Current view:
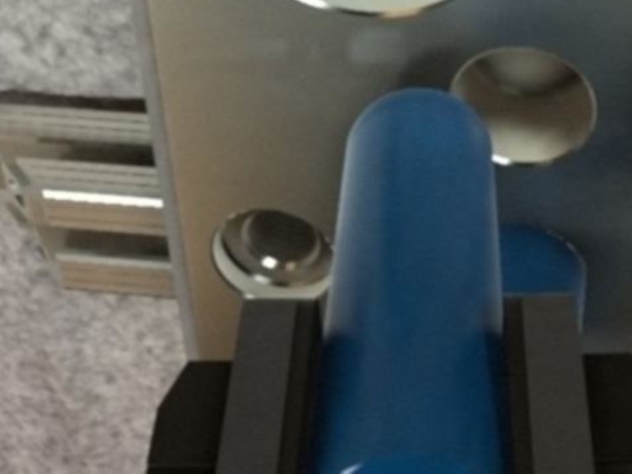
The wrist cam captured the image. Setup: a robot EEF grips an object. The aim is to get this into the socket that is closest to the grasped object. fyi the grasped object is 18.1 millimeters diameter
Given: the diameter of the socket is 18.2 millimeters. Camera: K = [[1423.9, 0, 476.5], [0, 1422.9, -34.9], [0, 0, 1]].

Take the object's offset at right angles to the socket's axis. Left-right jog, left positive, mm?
-11.5 mm

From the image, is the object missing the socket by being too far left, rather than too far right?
Yes

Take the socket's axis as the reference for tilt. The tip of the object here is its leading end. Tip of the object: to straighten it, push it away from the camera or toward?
Toward

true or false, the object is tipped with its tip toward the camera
false

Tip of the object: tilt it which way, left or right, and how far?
7° to the right

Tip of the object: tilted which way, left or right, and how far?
7° to the left
